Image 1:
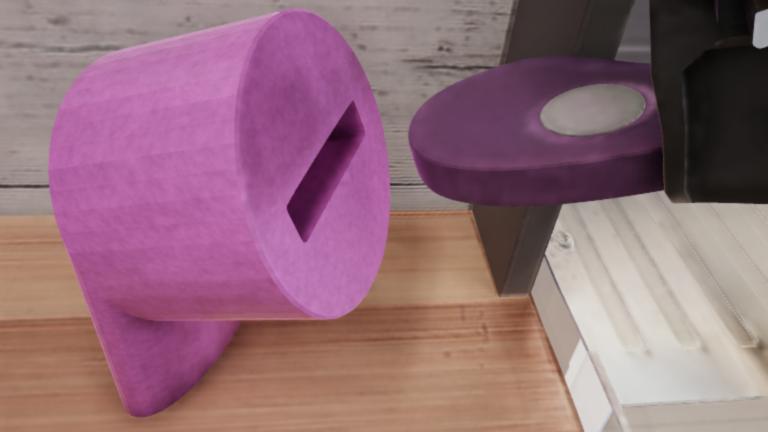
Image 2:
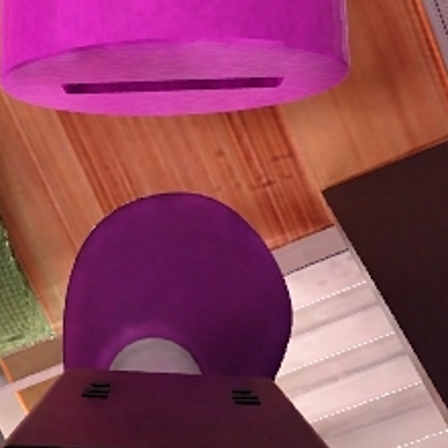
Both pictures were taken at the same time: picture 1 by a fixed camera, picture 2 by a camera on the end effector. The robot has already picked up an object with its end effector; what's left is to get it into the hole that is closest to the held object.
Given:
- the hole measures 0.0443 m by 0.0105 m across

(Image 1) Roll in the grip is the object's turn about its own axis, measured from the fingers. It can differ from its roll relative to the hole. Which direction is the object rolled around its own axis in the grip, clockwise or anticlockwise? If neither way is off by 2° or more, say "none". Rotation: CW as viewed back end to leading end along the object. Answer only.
none

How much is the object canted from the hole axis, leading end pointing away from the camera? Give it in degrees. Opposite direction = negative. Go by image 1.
1.2

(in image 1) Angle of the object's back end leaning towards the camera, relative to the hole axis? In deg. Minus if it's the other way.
1.2

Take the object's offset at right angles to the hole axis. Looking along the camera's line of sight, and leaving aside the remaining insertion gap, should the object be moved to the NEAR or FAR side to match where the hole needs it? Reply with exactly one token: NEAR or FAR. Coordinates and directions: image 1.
FAR

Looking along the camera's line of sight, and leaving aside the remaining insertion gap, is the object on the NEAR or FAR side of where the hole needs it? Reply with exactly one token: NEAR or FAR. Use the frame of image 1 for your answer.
NEAR

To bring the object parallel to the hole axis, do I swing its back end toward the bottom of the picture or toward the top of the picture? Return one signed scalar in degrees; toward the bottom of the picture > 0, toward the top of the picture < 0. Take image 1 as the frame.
-1.3

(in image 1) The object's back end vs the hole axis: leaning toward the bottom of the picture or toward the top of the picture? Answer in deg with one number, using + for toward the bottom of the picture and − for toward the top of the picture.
1.3

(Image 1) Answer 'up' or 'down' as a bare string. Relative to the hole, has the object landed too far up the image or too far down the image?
up
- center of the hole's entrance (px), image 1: (330, 165)
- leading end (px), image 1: (415, 136)
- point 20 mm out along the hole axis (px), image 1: (412, 155)
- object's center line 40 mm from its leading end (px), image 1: (616, 114)
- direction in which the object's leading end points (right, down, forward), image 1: [-0.91, 0.05, 0.42]
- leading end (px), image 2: (176, 192)
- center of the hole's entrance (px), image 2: (171, 85)
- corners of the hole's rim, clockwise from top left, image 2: (60, 84), (285, 76), (278, 87), (66, 94)
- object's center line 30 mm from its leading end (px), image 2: (176, 351)
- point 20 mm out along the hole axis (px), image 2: (175, 183)
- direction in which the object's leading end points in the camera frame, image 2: [0.01, -0.99, 0.14]
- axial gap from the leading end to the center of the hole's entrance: 22.2 mm
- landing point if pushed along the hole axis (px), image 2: (172, 80)
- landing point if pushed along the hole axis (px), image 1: (324, 148)

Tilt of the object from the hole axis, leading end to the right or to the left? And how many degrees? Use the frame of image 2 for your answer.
right, 1.7°

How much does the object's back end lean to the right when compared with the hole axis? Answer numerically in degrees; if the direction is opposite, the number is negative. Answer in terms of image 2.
-1.7
